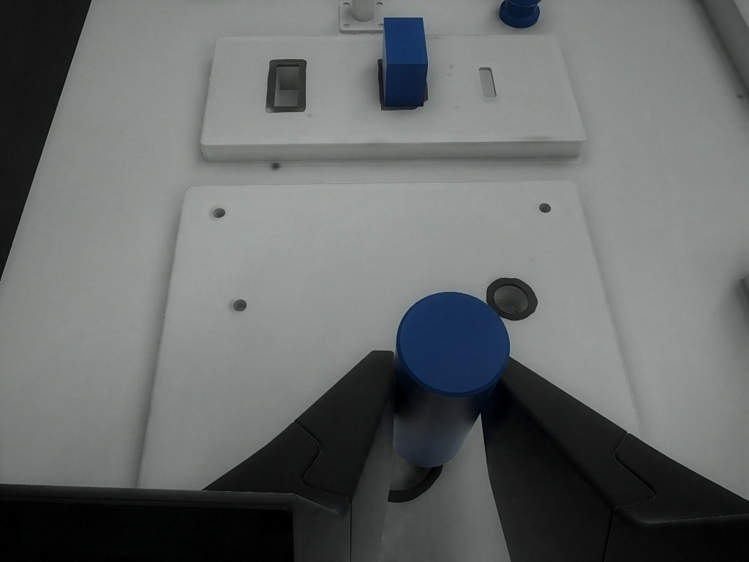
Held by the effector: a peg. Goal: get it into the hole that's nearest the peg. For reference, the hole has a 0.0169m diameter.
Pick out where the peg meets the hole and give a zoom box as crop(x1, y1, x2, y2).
crop(270, 252, 580, 562)
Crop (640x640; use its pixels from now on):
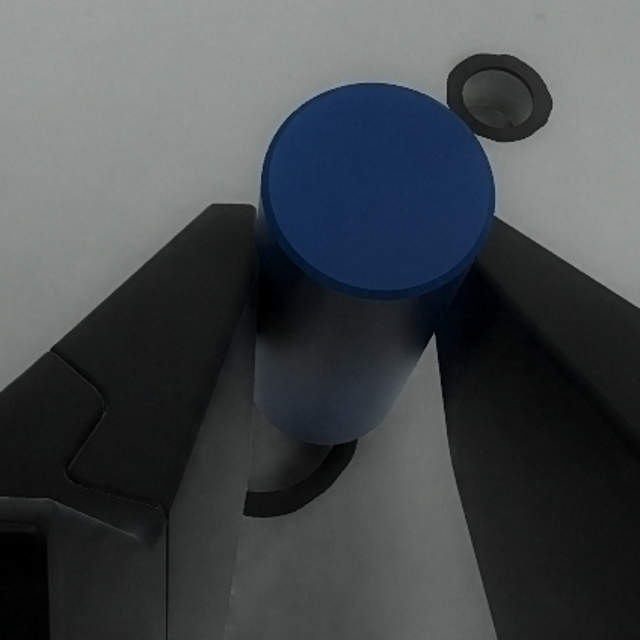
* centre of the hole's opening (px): x=258, y=410
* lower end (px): x=323, y=365
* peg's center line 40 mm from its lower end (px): x=362, y=231
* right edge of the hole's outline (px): x=337, y=430
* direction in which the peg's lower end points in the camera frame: [0.00, 0.46, 0.89]
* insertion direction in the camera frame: [-0.02, 0.52, 0.85]
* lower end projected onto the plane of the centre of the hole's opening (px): x=316, y=387
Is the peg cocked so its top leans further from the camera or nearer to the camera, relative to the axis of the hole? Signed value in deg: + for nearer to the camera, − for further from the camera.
4
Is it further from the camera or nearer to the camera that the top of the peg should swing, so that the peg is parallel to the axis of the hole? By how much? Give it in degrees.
further, 4°
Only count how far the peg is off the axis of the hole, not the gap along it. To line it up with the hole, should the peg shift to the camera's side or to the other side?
the camera's side
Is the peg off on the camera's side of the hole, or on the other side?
the other side
